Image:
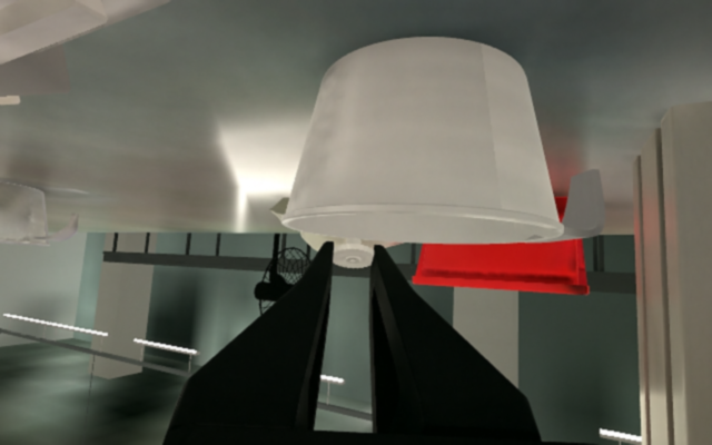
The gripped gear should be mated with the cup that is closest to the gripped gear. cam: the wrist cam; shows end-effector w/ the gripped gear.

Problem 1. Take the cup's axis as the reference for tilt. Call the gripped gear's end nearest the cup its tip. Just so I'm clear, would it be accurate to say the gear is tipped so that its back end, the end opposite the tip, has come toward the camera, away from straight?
Yes
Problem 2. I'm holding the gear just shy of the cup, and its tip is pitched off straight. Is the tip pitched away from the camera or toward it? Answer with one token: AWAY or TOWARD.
AWAY
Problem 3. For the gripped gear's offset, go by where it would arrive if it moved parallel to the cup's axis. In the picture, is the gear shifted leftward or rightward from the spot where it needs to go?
It's shifted leftward.
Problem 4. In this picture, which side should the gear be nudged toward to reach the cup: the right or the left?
It should be nudged toward the right.
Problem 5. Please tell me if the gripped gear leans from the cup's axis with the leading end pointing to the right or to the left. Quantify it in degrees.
2 degrees left
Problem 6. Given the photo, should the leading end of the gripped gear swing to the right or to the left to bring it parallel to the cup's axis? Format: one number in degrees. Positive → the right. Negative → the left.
2
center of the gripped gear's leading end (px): (353, 241)
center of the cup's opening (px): (415, 232)
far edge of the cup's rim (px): (407, 242)
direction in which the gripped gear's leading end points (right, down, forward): [0.04, -0.86, 0.50]
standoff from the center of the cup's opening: 4.0 mm
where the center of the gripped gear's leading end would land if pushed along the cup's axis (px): (354, 229)
